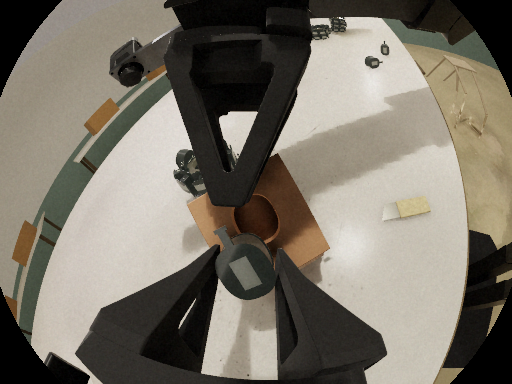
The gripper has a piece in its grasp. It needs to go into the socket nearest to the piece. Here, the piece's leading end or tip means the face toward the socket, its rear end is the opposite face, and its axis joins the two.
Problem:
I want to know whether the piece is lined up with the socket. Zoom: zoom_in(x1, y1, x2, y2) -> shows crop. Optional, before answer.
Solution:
zoom_in(120, 130, 330, 340)
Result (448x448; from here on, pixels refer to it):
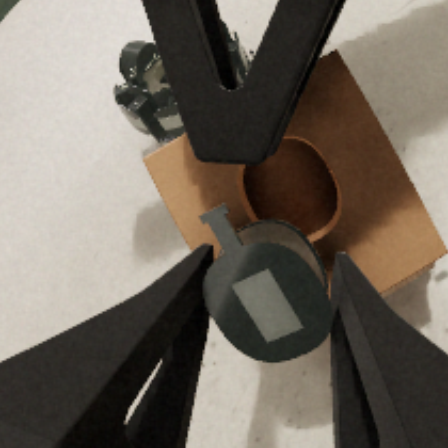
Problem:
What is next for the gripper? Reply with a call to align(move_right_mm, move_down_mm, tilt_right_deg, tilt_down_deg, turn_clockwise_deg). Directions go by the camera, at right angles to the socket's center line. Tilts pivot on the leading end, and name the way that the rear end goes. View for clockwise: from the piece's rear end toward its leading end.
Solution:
align(4.3, -23.0, 0, -7, 0)
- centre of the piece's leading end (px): (273, 274)
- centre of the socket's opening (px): (289, 192)
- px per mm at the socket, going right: 3.3
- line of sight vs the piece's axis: 23.9°
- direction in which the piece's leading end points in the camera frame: [0.03, -0.06, 1.00]
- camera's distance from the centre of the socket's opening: 12.2 cm
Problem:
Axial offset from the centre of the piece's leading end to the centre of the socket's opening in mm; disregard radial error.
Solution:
Can't tell exactly when looking along the axis: probably 3 to 16 mm. A side view would settle it.
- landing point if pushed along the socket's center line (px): (275, 265)
